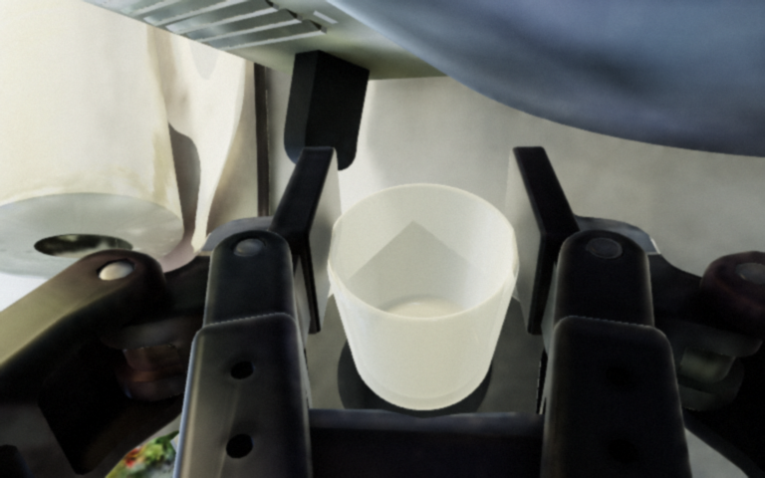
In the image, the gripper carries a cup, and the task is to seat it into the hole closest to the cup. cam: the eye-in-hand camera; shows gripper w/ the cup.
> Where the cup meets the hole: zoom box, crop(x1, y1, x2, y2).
crop(240, 148, 570, 478)
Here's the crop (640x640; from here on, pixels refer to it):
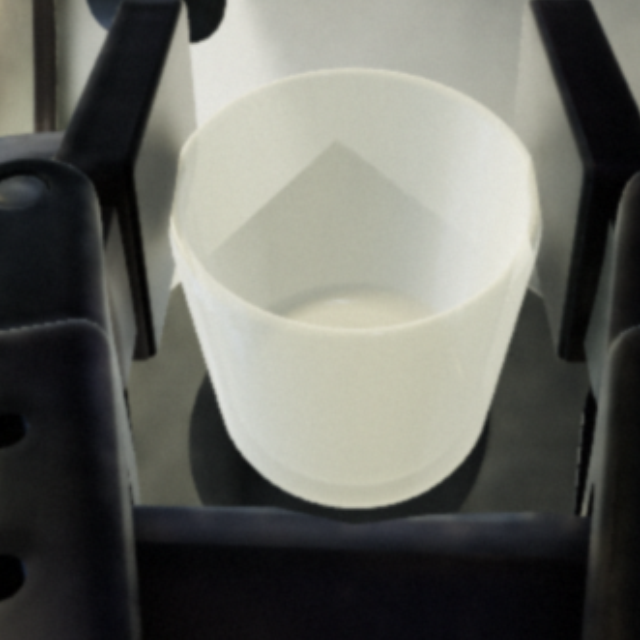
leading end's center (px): [352, 396]
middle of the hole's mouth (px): [333, 420]
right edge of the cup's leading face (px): [482, 398]
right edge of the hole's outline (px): [488, 401]
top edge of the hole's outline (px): [329, 284]
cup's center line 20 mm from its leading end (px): [352, 297]
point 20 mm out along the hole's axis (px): [290, 356]
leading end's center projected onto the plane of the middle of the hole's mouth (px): [363, 413]
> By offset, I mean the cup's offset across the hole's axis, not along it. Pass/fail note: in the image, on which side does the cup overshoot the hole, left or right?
Right
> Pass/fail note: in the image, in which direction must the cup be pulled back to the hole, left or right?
Left
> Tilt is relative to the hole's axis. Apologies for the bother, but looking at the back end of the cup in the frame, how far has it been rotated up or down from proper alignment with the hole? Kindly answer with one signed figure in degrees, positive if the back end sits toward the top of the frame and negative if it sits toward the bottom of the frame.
+10°
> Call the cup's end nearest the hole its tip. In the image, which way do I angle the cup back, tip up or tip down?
Tip up
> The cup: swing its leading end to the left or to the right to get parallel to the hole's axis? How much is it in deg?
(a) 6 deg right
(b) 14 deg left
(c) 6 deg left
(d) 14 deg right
d
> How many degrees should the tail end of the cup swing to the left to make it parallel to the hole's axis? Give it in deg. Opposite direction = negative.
14
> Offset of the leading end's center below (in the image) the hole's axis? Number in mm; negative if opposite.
0
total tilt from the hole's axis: 17 deg
